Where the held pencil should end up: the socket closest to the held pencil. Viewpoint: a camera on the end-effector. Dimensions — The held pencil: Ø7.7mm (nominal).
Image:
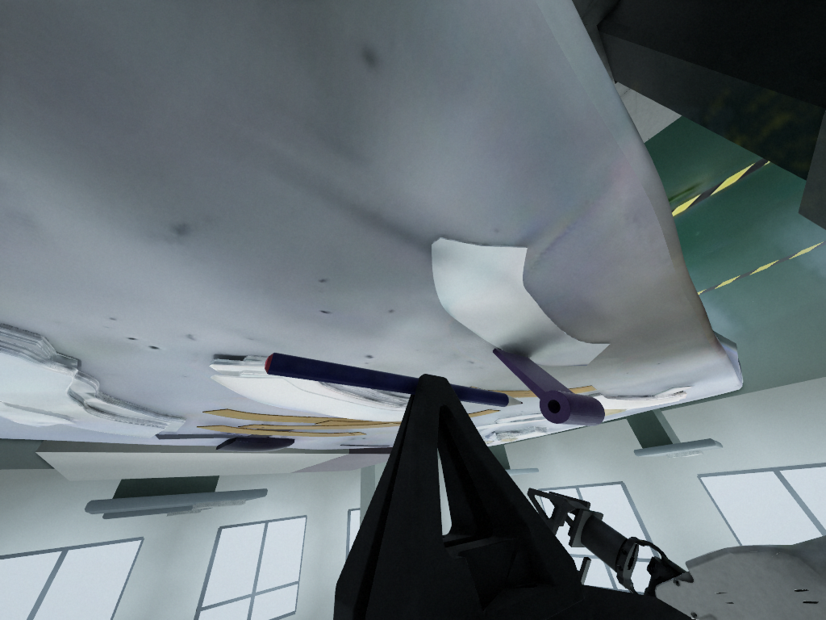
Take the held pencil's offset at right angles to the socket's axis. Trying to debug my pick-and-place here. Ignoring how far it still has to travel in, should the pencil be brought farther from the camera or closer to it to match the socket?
Farther

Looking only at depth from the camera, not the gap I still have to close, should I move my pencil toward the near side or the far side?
Toward the far side.

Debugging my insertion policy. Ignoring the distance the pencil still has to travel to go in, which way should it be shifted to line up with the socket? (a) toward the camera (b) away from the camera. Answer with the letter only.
b
